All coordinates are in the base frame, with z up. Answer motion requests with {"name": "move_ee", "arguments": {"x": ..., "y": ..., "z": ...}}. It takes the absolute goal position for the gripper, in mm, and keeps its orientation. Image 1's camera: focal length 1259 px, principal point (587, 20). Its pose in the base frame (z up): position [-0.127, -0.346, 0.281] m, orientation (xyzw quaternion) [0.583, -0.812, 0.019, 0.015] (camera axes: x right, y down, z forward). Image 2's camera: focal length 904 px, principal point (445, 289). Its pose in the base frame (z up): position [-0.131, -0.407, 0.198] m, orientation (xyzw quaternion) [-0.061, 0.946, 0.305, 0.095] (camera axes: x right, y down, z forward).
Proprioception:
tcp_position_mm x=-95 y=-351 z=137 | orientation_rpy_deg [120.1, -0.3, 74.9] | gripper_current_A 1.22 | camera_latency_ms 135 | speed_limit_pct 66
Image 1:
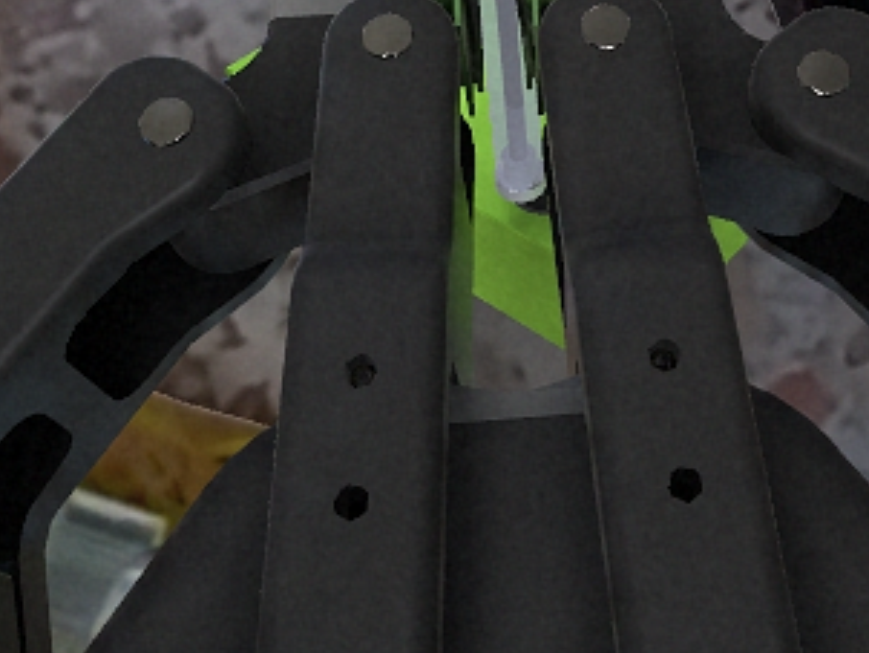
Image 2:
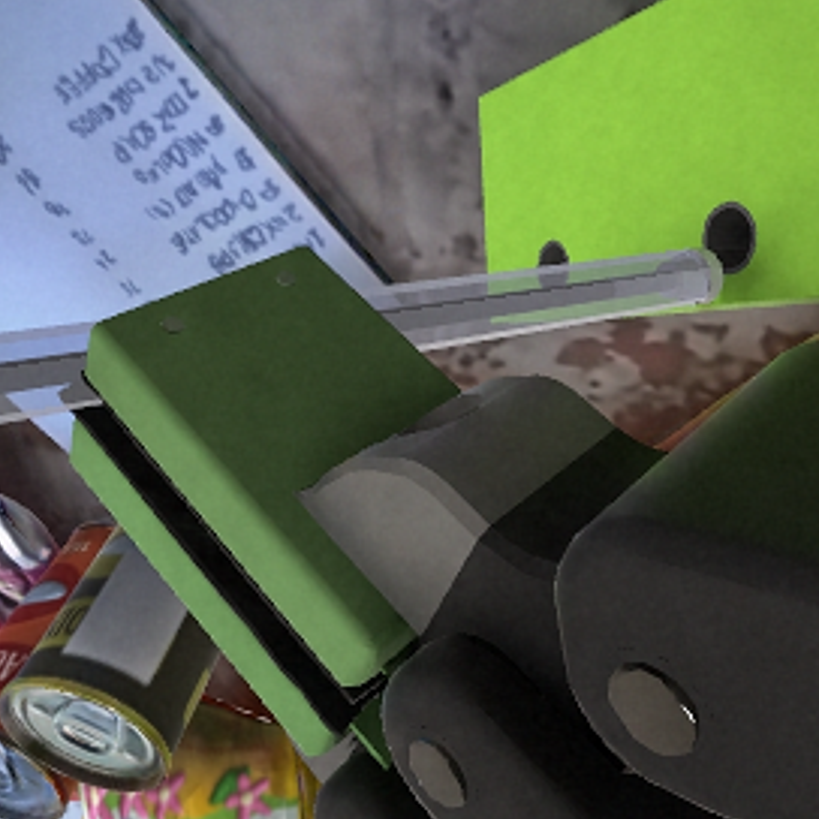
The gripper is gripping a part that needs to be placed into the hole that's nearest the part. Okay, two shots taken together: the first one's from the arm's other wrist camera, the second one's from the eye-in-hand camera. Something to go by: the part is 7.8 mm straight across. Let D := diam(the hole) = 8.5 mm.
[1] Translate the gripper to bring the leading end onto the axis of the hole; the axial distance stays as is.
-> {"name": "move_ee", "arguments": {"x": -94, "y": -355, "z": 134}}
